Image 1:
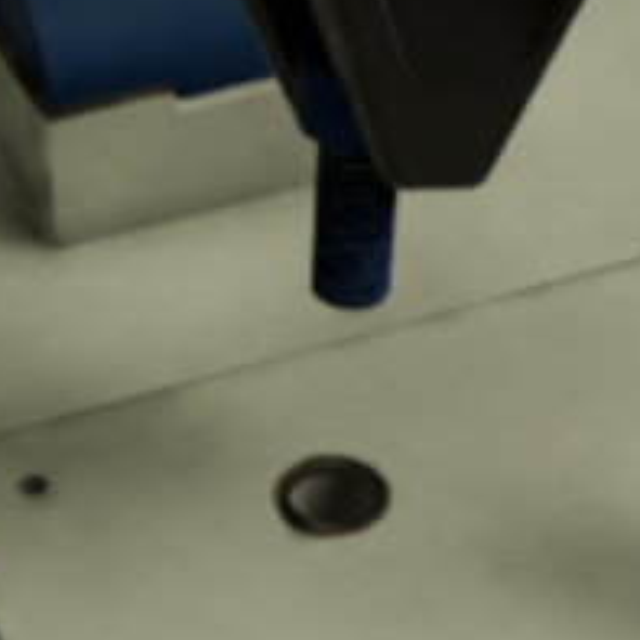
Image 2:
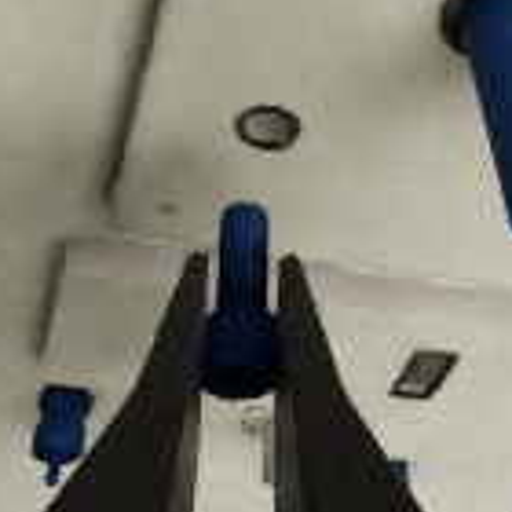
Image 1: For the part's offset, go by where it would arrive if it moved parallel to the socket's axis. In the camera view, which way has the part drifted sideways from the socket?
To the right

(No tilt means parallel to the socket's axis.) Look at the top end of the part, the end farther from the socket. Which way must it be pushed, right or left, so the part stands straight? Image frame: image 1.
Left

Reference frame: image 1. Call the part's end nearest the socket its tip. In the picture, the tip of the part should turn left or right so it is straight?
right

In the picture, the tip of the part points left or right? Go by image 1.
left

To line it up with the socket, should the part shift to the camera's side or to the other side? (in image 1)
the camera's side

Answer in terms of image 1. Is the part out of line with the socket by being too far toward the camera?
No
